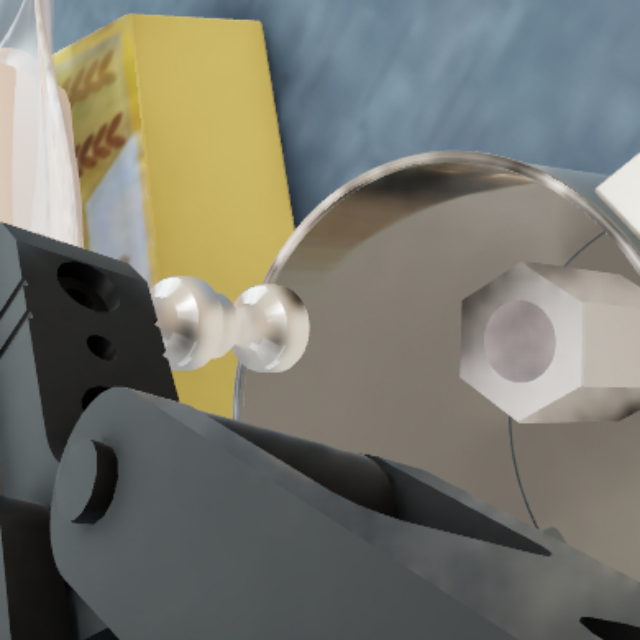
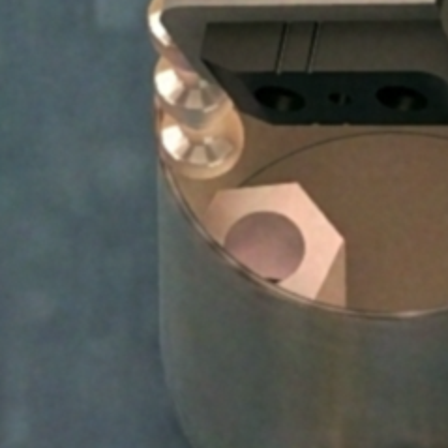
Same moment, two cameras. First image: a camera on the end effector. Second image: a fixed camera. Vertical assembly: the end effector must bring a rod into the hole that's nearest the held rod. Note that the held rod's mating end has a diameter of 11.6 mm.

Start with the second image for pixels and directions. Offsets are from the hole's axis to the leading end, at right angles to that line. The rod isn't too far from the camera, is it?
No, it isn't.
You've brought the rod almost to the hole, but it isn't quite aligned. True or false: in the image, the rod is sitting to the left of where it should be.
True
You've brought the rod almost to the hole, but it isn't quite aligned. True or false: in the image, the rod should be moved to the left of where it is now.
False
